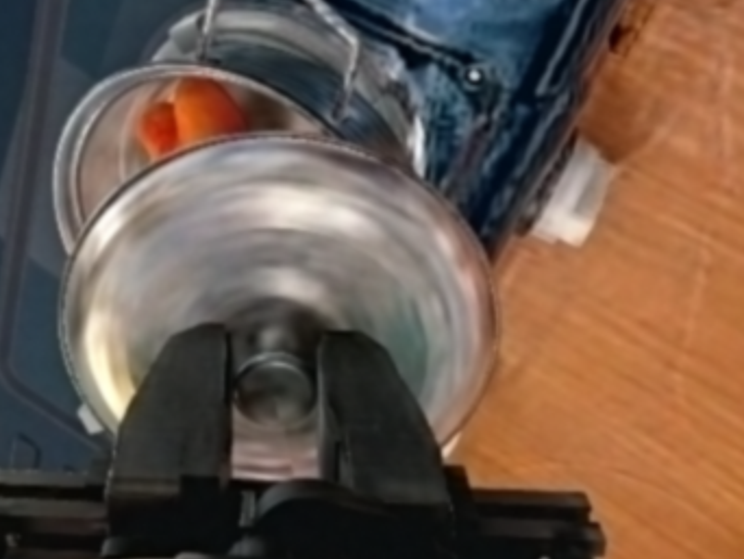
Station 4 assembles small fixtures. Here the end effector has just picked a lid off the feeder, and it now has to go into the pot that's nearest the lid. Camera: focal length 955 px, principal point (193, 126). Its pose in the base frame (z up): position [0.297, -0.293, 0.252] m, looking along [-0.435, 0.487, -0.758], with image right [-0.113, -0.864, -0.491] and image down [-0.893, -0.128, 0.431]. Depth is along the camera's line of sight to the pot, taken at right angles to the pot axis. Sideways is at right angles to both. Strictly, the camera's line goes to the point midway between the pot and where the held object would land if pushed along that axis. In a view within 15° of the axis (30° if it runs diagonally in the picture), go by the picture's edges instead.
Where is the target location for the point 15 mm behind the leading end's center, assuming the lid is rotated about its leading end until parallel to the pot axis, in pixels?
(244, 371)

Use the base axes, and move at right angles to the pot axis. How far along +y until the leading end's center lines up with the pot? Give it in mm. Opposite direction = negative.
25.8

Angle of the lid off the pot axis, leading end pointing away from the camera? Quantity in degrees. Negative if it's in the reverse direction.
19

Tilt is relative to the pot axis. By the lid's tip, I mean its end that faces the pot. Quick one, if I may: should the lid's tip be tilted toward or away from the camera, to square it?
Toward

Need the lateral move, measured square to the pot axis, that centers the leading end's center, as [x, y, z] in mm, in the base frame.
[1.3, 25.8, 0.0]

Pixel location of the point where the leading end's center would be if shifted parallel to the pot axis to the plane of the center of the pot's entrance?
(313, 275)

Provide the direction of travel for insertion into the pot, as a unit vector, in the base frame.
[0.00, 0.00, -1.00]

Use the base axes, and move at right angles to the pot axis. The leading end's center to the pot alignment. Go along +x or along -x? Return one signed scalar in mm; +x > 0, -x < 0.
1.3

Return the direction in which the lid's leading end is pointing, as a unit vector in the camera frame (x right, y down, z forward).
[0.08, -0.37, 0.92]

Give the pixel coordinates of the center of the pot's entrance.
(217, 249)

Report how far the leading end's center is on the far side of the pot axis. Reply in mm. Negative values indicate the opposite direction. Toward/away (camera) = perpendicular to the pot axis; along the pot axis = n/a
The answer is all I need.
-13.8

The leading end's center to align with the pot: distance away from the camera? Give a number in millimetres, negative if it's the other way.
13.8

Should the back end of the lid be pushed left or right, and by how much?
Left, 17°

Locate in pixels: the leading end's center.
(275, 328)

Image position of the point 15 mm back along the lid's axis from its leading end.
(275, 370)
